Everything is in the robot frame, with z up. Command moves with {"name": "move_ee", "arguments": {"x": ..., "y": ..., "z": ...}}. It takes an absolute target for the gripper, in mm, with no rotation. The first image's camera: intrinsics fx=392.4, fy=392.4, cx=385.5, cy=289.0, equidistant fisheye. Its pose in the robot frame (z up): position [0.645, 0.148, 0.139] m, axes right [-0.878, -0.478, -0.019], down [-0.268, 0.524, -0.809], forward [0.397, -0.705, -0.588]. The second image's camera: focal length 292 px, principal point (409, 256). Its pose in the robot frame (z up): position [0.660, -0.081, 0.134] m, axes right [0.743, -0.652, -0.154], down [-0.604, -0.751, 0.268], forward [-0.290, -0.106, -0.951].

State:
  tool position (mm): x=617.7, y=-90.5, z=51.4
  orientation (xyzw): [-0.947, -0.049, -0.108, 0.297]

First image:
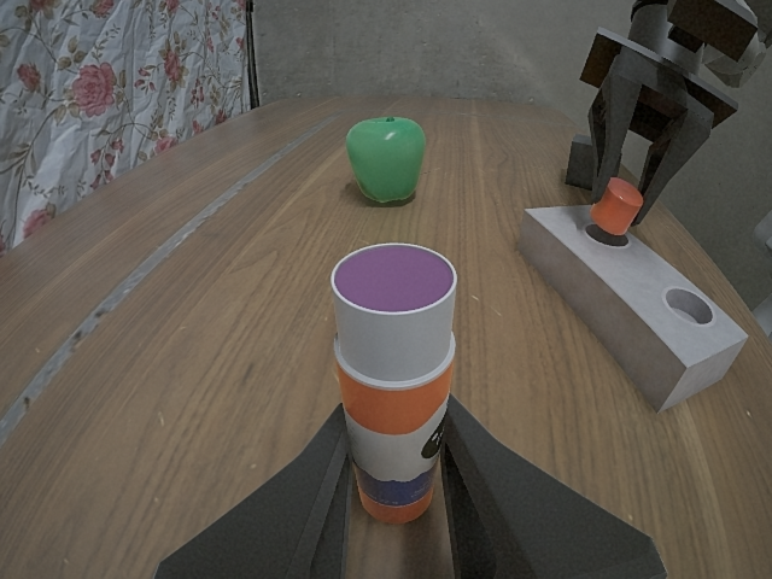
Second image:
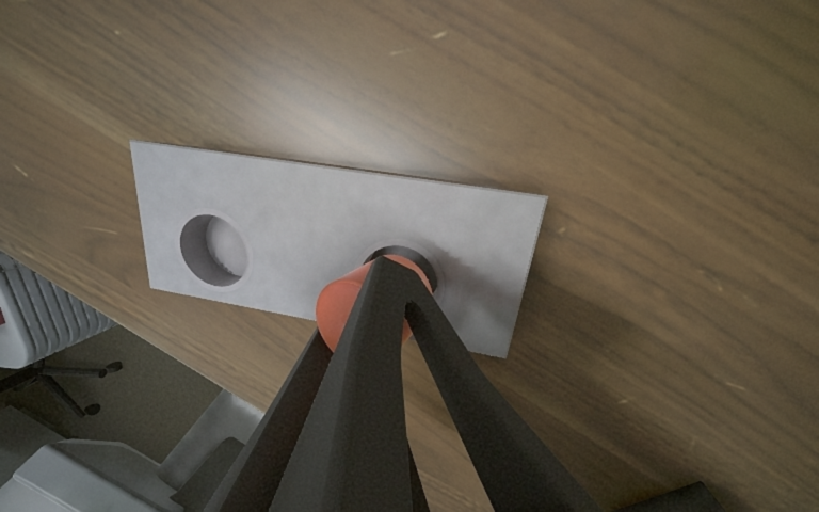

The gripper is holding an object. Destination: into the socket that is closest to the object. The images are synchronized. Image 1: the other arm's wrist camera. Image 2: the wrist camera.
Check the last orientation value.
[-0.947, -0.049, -0.108, 0.297]
